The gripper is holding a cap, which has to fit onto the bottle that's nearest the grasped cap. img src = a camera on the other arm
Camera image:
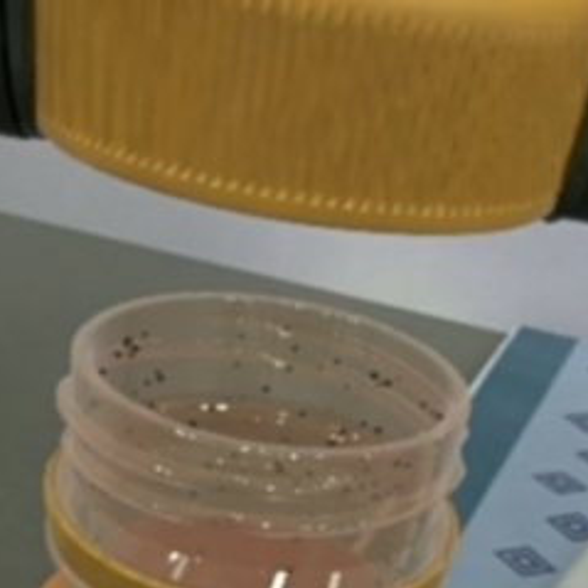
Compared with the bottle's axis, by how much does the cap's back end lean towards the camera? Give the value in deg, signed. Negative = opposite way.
1

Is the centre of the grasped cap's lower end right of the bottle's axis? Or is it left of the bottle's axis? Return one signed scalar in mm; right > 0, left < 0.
0

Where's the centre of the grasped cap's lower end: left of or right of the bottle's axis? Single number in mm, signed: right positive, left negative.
0

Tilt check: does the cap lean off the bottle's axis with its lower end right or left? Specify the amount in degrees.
1° left

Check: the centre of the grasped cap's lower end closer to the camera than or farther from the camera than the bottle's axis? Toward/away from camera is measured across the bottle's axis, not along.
farther

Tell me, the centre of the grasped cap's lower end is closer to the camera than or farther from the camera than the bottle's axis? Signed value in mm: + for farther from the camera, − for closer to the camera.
5
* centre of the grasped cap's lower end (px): (299, 151)
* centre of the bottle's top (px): (273, 362)
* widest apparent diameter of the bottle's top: 406 px
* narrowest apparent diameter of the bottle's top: 154 px
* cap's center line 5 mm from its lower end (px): (311, 70)
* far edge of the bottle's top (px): (282, 297)
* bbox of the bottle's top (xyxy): [72, 291, 471, 455]
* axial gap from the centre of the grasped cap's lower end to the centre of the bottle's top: 14 mm
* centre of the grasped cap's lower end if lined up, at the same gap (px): (302, 166)
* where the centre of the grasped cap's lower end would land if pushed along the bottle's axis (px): (271, 339)
